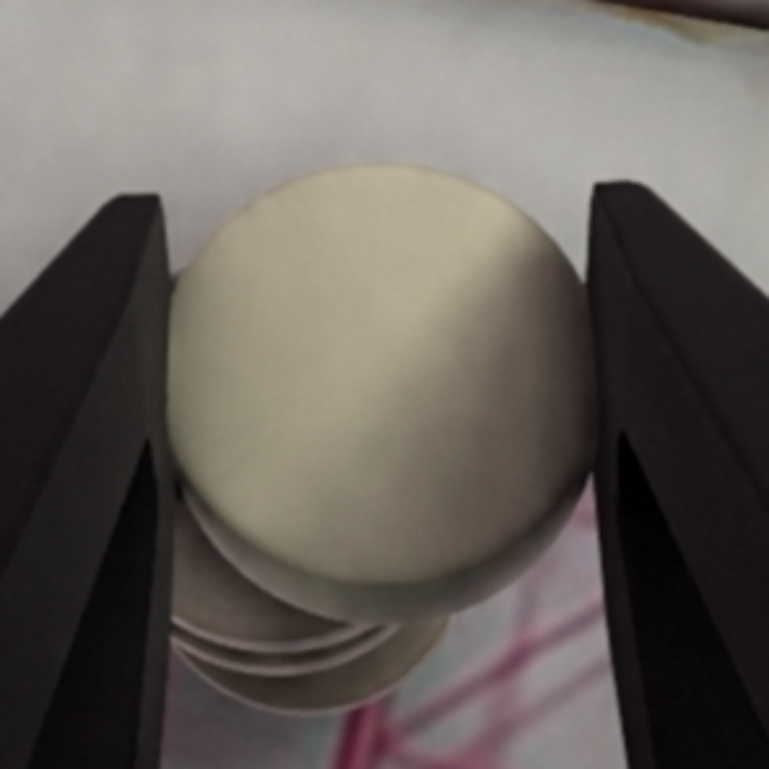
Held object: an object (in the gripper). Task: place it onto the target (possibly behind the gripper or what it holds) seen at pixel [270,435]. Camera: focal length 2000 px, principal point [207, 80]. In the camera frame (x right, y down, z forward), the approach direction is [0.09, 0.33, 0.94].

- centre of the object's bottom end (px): [380, 418]
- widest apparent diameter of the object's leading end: 422 px
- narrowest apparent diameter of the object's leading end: 400 px
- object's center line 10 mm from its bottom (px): [379, 360]
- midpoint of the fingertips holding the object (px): [376, 272]
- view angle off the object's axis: 19 degrees
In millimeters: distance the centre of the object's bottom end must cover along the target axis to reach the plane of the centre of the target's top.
Unclear when looking along the axis: about 0 to 13 mm. A look from the side would help.
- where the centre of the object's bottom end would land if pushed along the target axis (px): [380, 434]
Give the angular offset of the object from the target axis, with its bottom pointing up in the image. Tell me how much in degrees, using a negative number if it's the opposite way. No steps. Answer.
-10
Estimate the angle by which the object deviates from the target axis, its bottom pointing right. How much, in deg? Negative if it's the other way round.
0
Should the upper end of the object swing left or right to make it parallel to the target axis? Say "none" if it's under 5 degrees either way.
none
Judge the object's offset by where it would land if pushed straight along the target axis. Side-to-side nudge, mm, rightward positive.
-7.2 mm
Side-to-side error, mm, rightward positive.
7.2 mm
